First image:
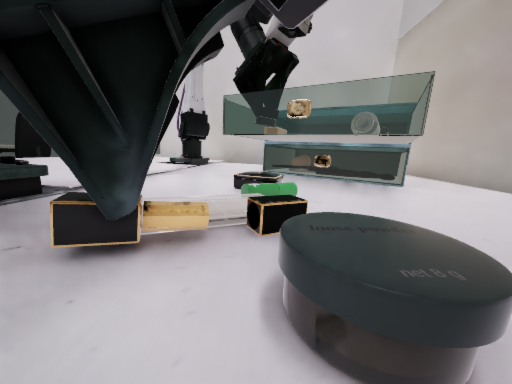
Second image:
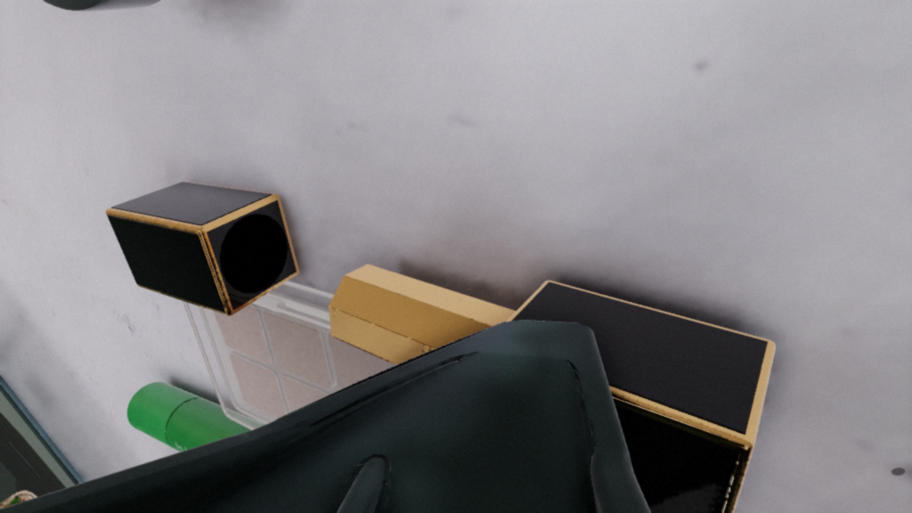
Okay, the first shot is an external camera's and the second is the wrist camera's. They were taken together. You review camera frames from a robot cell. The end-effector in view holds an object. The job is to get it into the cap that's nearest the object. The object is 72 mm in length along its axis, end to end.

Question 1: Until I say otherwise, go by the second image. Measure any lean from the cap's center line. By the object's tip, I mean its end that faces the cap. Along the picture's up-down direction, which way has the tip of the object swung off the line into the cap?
Upward
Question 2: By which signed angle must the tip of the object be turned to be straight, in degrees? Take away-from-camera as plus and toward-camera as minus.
-2°
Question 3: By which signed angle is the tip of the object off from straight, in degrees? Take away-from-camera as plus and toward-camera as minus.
+2°
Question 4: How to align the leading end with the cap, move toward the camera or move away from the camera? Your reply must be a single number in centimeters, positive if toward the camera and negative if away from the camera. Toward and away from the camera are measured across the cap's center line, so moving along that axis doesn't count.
0.27
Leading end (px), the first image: (205, 215)
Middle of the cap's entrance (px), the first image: (253, 215)
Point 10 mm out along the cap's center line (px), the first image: (239, 217)
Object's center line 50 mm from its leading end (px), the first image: (112, 216)
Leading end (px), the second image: (359, 304)
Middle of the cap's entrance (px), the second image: (255, 253)
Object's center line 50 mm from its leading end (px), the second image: (591, 392)
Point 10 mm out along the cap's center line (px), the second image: (285, 260)
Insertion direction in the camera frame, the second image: [-0.86, -0.15, 0.49]
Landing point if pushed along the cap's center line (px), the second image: (258, 278)
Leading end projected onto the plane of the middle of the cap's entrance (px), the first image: (249, 211)
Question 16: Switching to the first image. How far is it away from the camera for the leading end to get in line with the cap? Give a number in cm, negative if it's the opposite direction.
-0.53
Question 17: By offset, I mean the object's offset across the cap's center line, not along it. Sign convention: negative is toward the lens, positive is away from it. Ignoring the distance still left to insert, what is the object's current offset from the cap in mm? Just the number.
5.3
